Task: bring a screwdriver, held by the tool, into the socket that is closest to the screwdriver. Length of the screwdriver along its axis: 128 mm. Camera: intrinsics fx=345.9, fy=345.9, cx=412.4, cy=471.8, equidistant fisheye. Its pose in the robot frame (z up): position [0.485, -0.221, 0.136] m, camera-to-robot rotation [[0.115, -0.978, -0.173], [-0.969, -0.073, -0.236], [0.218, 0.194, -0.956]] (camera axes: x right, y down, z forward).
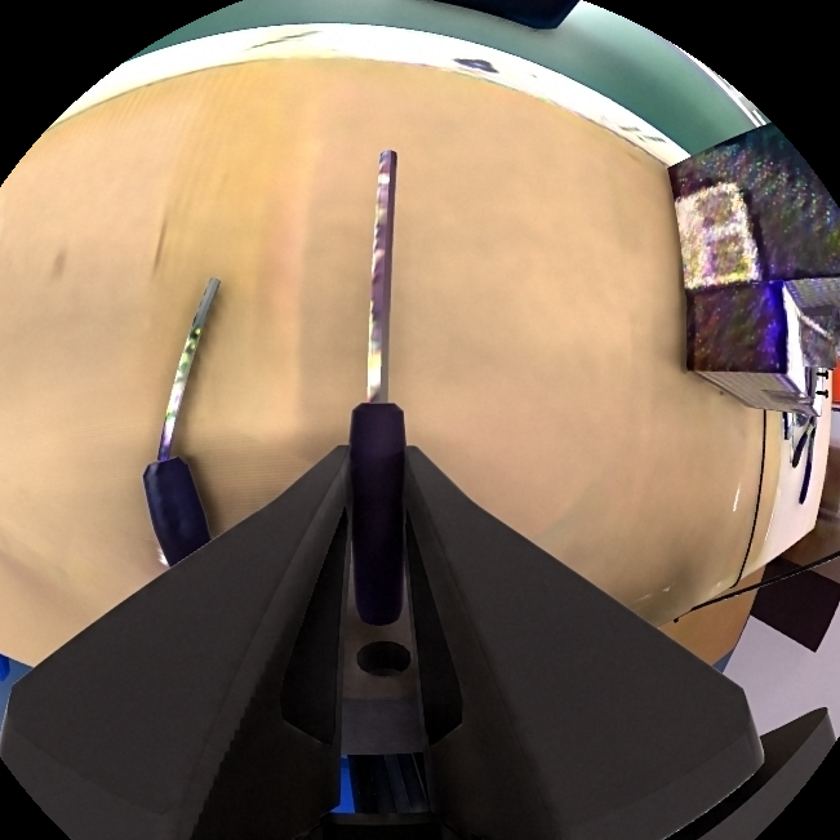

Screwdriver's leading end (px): (379, 616)
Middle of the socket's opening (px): (383, 657)
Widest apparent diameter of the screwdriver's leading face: 43 px
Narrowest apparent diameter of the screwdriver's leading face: 24 px
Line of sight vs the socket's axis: 48°
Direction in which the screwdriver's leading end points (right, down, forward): [-0.02, 0.98, 0.18]
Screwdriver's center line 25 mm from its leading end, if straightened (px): (377, 532)
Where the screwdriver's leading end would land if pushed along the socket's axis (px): (381, 647)
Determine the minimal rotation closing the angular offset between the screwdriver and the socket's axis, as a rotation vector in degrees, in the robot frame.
[0, -1, 0]
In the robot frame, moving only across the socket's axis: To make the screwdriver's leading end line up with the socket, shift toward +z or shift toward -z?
+z
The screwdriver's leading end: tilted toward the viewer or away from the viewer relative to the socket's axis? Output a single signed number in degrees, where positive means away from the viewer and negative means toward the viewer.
-1
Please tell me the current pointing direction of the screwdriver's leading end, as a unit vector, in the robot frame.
[-1.00, -0.10, 0.01]
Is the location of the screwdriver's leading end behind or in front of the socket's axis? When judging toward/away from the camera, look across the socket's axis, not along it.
Behind
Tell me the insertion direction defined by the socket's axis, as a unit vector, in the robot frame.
[-0.99, -0.11, 0.00]
